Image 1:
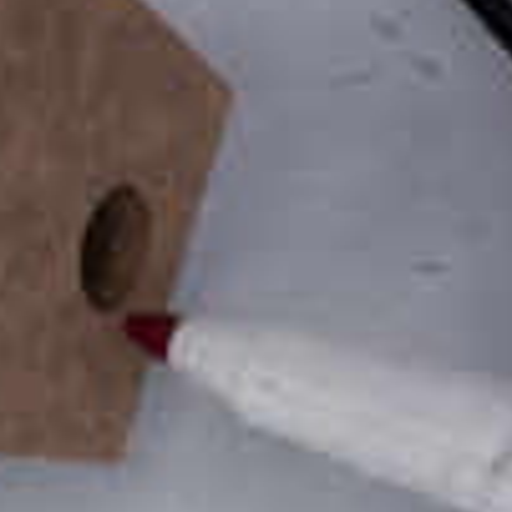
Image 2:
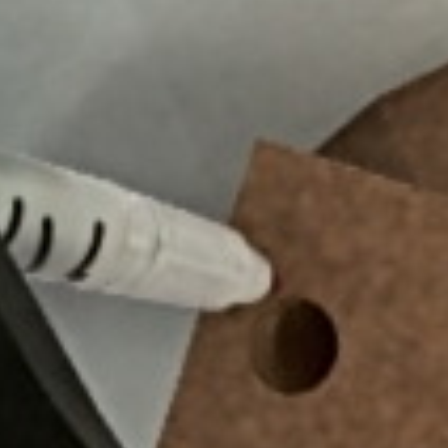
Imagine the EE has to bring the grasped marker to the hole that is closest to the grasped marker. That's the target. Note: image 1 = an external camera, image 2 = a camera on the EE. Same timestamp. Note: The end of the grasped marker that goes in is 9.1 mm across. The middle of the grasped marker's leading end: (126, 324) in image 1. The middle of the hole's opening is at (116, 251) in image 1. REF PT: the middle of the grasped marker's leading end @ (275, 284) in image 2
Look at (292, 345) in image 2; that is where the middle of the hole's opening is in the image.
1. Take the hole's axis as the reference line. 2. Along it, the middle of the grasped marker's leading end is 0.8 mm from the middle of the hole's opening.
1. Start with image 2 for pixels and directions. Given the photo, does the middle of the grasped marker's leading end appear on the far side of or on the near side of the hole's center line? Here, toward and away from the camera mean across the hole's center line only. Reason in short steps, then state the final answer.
Image 2: leading end at (275, 284), hole at (292, 345)
Image 1: leading end at (126, 324), hole at (116, 251)
Let g be the gap along the axis, d the offset away from image 2's camera, and s the offset downward in image 2
s ≈ -5.5 mm
In image 2 it looks 2.6 mm out along the axis: 0.42 g + 0.91 d + 0.03 s = 2.6
In image 1 it looks 2.3 mm out along the axis: 0.82 g + 0.58 d - 0.02 s = 2.3
Solving: g = 0.8 mm, d = 2.7 mm
Answer: Far side
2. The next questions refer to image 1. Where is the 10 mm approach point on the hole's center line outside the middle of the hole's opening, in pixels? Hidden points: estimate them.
(216, 278)
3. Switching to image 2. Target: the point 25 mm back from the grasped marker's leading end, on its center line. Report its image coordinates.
(163, 253)
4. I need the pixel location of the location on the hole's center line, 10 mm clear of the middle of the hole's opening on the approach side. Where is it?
(248, 337)
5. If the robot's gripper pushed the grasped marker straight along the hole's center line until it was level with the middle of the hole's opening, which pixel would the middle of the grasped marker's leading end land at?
(279, 285)
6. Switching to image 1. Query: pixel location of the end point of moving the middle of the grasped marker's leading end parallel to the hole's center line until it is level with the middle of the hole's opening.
(119, 321)
